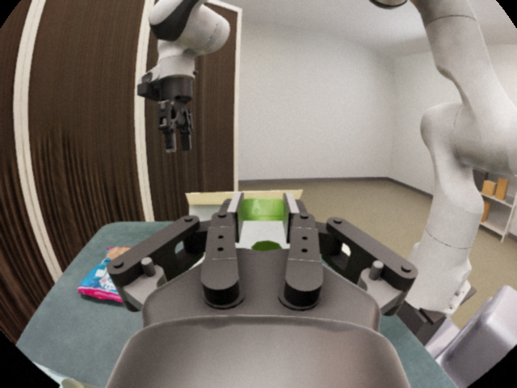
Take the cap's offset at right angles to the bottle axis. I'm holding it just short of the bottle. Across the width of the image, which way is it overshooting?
To the left.
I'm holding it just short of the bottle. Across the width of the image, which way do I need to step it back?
To the right.
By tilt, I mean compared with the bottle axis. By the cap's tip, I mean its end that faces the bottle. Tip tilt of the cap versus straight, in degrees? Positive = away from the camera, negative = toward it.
-25°
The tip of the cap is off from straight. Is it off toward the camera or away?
toward
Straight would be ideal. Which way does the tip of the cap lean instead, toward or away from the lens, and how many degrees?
Toward the lens, 25°
